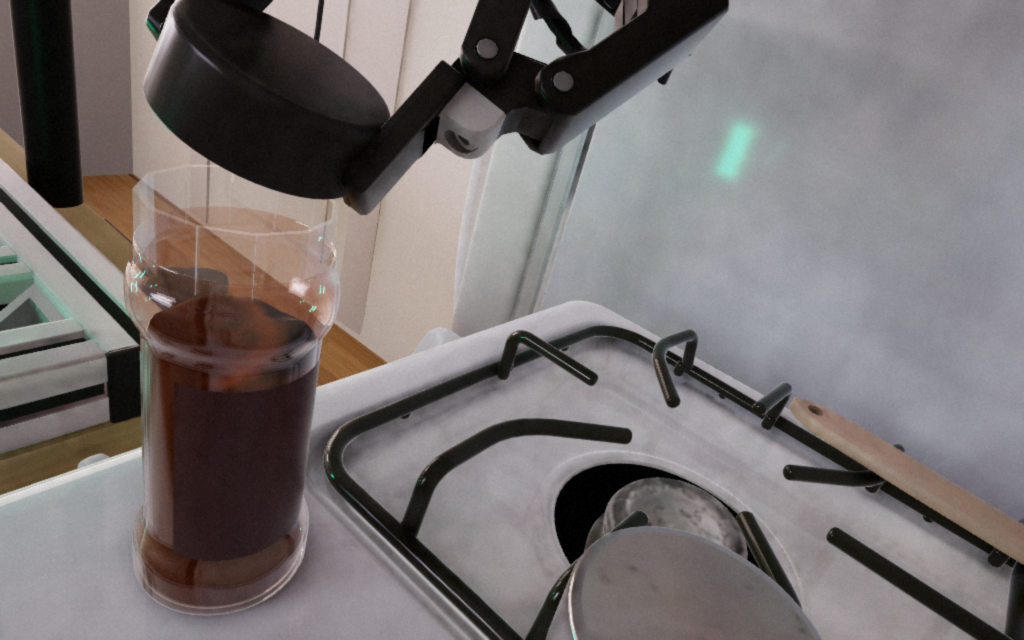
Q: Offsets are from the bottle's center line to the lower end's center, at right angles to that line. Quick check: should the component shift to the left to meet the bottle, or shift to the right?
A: It should shift to the left.
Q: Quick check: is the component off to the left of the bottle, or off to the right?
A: It's off to the right.
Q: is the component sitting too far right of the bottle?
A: yes
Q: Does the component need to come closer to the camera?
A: Yes.
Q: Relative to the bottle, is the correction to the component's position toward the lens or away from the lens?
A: Toward the lens
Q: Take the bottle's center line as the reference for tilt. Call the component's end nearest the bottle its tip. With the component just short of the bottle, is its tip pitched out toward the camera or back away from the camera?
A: Back away from the camera
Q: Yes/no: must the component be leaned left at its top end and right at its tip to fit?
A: yes
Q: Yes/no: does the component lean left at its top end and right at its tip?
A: no
